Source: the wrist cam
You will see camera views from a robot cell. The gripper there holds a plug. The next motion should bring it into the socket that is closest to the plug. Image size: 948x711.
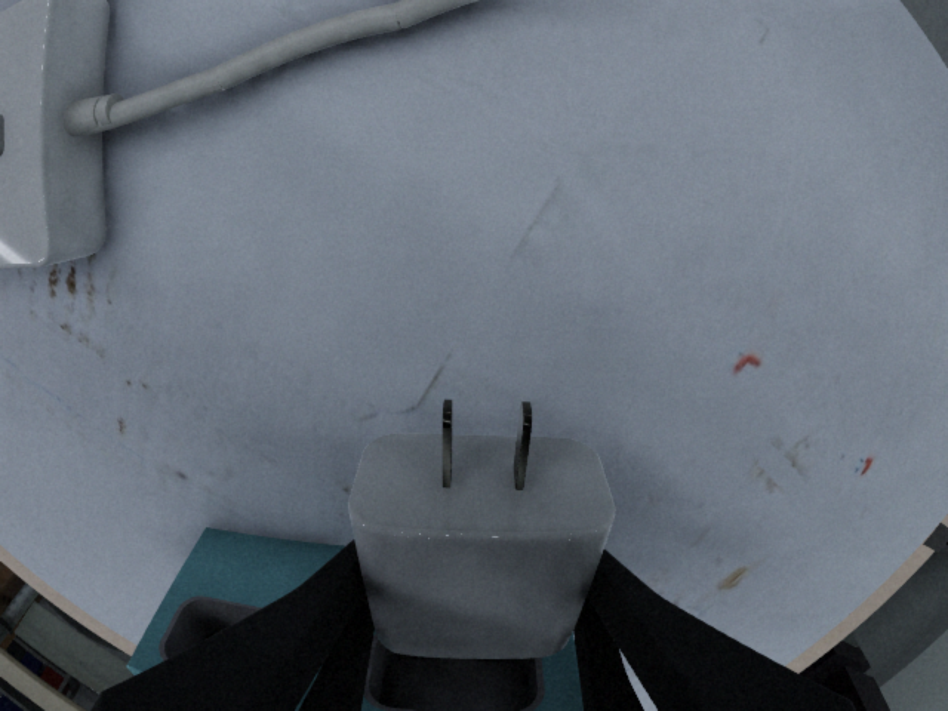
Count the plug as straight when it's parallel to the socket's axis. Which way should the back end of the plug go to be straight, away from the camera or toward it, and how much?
Away from the camera, 4 degrees.
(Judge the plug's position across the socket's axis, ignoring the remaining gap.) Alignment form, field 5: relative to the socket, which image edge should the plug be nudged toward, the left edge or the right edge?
Left edge
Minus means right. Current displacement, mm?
-5 mm
